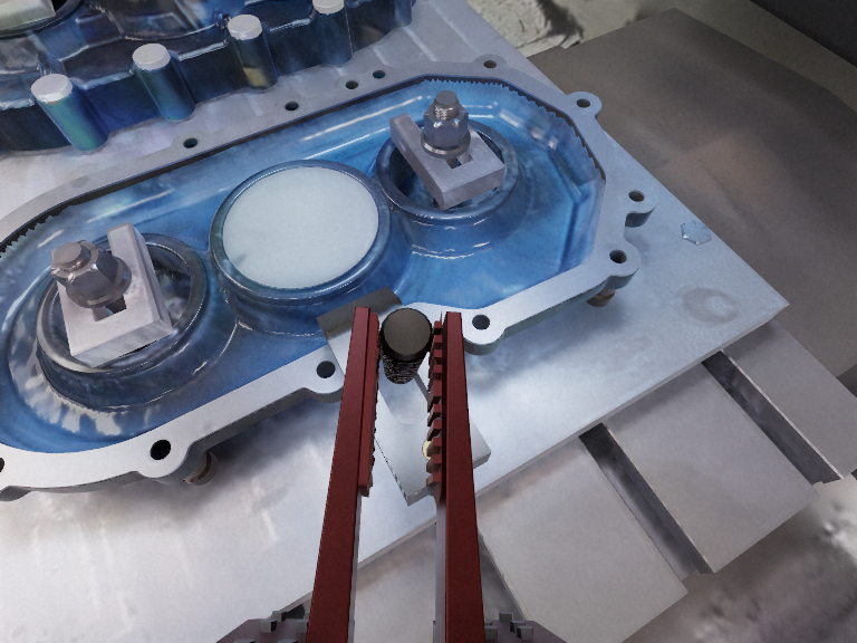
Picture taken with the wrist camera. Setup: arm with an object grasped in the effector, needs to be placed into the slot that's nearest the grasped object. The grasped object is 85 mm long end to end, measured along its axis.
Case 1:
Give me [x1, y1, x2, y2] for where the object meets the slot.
[290, 240, 530, 480]
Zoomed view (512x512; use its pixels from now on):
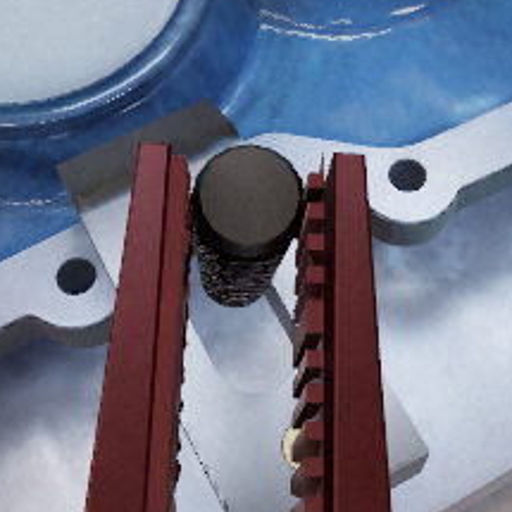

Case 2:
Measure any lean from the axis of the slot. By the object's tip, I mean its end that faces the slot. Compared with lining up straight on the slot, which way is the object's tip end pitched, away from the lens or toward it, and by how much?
Away from the lens, 17°

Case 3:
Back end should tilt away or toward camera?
away

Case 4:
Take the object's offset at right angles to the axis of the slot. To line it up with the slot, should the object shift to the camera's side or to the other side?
the camera's side

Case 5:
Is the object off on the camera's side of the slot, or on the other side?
the other side

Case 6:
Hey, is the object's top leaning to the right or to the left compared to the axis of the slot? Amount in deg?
right, 2°
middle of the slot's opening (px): [224, 288]
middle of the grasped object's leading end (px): [235, 271]
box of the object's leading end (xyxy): [199, 236, 270, 307]
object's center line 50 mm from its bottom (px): [242, 236]
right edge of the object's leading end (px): [271, 265]
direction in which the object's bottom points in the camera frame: [-0.08, 0.21, 0.98]
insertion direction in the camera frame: [0.01, 0.48, 0.88]
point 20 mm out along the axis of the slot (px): [216, 248]
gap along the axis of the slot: 0.004 m
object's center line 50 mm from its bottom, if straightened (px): [216, 150]
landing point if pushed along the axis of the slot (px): [236, 280]
